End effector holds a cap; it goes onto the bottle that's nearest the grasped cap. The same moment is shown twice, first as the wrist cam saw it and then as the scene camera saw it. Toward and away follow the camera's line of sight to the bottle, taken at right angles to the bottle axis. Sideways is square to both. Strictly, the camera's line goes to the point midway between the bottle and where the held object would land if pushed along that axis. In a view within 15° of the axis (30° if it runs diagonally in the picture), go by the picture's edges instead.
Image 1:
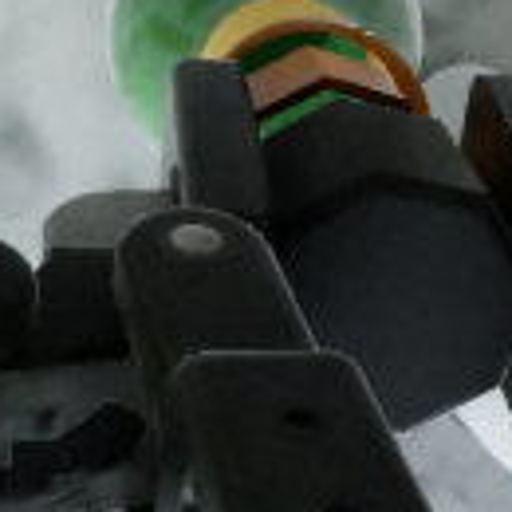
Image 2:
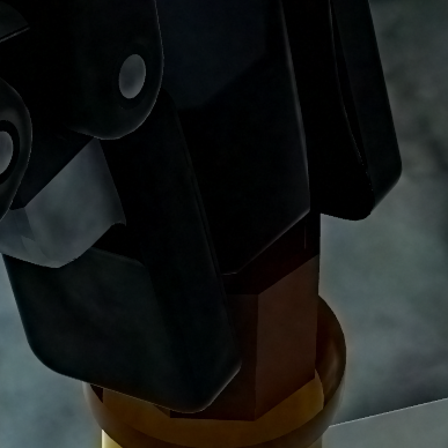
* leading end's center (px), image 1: [348, 216]
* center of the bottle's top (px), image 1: [333, 181]
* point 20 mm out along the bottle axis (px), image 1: [360, 236]
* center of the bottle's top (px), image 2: [216, 219]
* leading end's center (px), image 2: [183, 199]
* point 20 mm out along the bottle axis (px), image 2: [219, 71]
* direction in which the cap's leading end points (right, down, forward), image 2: [0.17, 0.75, 0.64]
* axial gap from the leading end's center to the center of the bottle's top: 2.4 mm
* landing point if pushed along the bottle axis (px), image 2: [183, 216]
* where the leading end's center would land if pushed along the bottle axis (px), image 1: [345, 209]
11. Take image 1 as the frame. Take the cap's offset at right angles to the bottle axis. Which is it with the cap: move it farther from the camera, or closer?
Move it closer to the camera, 3.3 mm.
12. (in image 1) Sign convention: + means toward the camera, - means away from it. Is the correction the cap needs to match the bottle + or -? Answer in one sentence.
The correction is +.
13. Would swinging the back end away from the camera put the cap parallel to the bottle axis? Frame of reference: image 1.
no
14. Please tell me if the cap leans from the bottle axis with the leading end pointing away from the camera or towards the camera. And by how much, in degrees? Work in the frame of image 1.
towards, 9°
